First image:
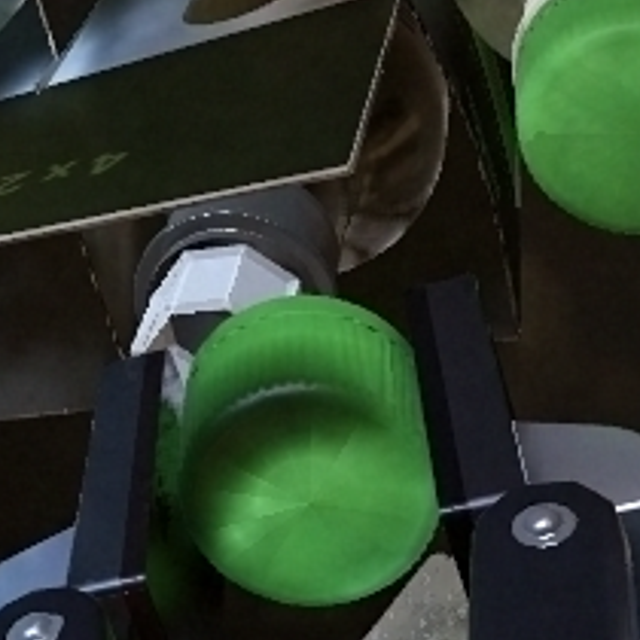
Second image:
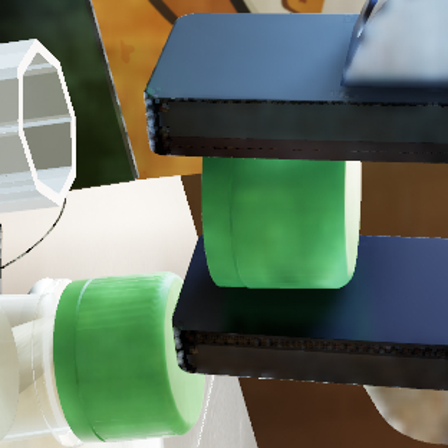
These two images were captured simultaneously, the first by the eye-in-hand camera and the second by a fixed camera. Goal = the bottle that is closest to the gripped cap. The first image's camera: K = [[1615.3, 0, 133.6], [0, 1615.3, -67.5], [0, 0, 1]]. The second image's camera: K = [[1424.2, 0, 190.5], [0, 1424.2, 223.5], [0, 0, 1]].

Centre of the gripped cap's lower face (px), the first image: x=306, y=402
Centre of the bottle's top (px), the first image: x=214, y=372
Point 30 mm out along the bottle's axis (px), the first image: x=162, y=536
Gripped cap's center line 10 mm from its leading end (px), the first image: x=308, y=459
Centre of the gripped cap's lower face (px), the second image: x=220, y=185
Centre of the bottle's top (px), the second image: x=48, y=123
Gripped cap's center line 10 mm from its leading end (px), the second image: x=297, y=186
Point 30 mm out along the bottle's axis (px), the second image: x=287, y=90
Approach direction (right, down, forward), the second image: [-0.96, 0.11, 0.26]
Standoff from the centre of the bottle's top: 17.5 mm
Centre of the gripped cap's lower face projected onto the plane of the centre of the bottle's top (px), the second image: x=91, y=201
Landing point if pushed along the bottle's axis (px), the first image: x=325, y=315

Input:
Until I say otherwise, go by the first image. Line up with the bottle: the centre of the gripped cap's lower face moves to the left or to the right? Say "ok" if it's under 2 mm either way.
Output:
Left

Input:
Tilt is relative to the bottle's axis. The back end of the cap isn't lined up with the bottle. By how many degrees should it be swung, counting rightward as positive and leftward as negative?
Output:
-8°

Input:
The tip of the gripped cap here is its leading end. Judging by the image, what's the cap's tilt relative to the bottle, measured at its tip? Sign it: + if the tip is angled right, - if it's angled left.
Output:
-8°

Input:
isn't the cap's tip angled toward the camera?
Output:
no

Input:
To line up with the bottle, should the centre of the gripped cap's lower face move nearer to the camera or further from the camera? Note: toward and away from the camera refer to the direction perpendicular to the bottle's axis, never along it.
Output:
Further

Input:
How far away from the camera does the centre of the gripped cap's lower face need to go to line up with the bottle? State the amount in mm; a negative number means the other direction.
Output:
11.8

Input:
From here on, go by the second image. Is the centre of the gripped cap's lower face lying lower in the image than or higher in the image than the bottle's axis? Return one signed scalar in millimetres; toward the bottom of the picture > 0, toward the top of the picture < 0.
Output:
10.5
